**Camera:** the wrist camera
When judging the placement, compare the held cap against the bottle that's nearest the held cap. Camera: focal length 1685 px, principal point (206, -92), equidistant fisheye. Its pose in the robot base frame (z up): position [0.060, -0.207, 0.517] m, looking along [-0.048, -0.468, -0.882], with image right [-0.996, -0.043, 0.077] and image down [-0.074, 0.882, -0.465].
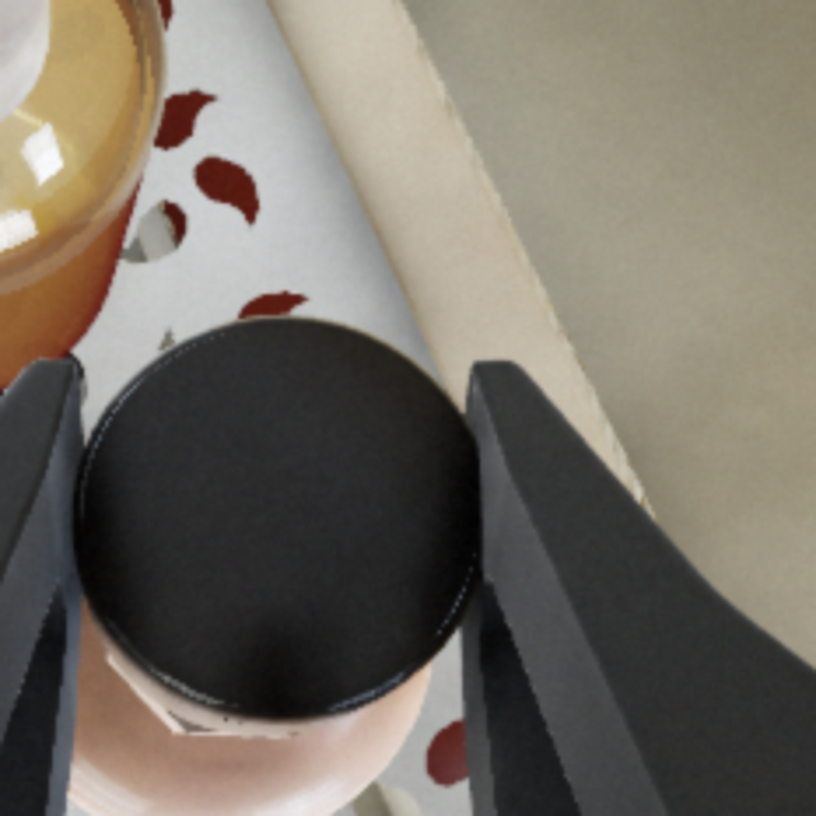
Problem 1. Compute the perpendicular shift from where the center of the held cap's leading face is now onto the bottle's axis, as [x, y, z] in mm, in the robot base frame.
[0.4, 3.0, 0.0]
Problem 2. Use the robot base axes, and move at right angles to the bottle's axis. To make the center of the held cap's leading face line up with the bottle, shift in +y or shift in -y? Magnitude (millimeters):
+y, 3.0 mm
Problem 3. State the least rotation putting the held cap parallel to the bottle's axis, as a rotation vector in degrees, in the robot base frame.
[-2, -6, 0]
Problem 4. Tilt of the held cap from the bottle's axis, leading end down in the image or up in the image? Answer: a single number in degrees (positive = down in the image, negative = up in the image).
2
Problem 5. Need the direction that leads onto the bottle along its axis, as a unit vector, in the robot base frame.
[0.00, 0.00, -1.00]
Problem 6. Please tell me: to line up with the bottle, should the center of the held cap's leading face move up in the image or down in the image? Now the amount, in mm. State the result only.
Down, 3.0 mm
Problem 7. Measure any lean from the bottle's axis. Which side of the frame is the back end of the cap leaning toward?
Left
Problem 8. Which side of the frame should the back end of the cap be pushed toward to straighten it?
Right
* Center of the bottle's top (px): (246, 604)
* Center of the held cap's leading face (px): (263, 557)
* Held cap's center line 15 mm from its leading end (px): (266, 527)
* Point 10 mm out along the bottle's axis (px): (260, 594)
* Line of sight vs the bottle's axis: 7°
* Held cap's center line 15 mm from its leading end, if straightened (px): (289, 534)
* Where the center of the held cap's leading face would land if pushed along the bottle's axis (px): (253, 566)
